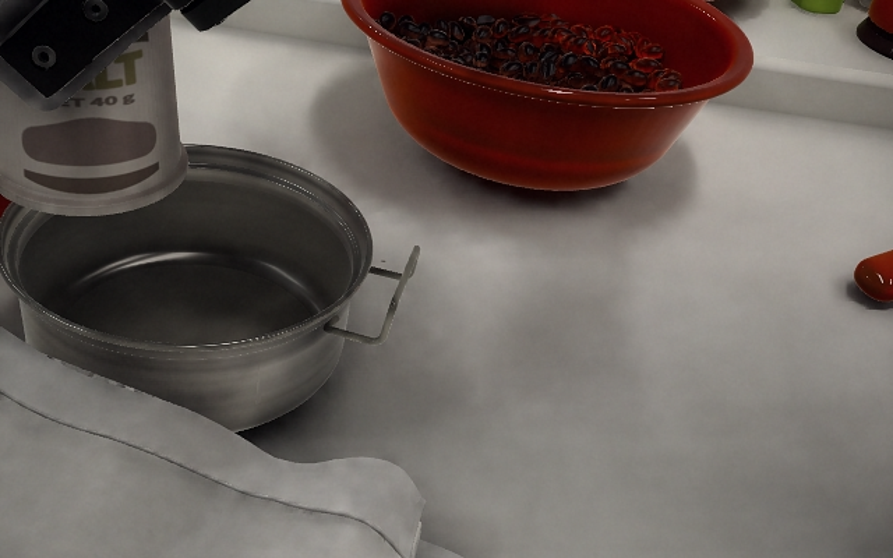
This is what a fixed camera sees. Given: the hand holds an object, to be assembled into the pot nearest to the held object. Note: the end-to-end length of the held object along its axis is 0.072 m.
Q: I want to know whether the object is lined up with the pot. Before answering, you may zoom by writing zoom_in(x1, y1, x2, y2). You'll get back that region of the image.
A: zoom_in(0, 28, 530, 558)
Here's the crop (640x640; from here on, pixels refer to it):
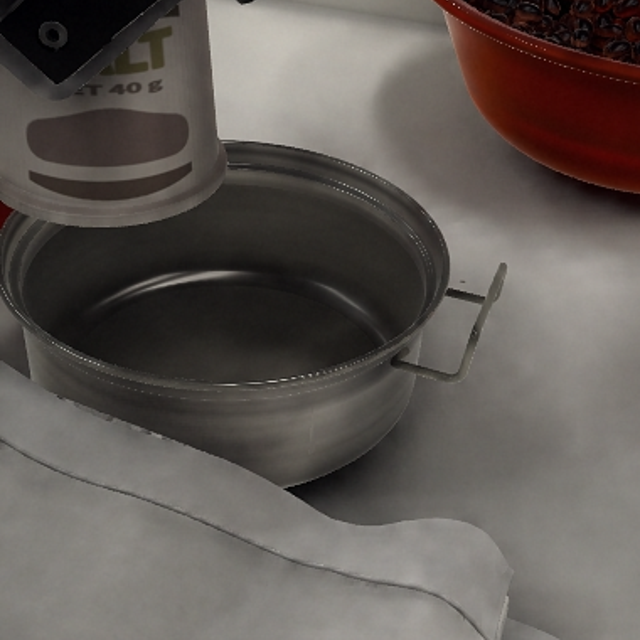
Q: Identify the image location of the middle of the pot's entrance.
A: (230, 246)
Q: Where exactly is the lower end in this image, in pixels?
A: (108, 166)
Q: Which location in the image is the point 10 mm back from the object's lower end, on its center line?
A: (105, 122)
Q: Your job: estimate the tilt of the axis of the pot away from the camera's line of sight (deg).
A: 57
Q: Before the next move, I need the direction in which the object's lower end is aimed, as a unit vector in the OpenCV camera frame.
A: [-0.13, 0.81, 0.57]
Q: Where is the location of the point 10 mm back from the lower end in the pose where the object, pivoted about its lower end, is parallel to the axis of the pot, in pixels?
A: (105, 122)
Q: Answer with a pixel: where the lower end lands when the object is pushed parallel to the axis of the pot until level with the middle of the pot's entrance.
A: (115, 282)
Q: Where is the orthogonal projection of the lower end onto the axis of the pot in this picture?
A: (231, 135)
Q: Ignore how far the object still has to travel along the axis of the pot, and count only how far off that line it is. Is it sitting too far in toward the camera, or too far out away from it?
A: Too far in toward the camera
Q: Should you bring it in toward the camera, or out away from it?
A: Out away from it
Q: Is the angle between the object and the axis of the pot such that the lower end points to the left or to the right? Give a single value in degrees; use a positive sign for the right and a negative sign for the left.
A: 1
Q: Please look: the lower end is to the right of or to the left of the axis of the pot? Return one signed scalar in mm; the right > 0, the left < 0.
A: -24
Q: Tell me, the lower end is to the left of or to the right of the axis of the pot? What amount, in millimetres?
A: 24 mm left
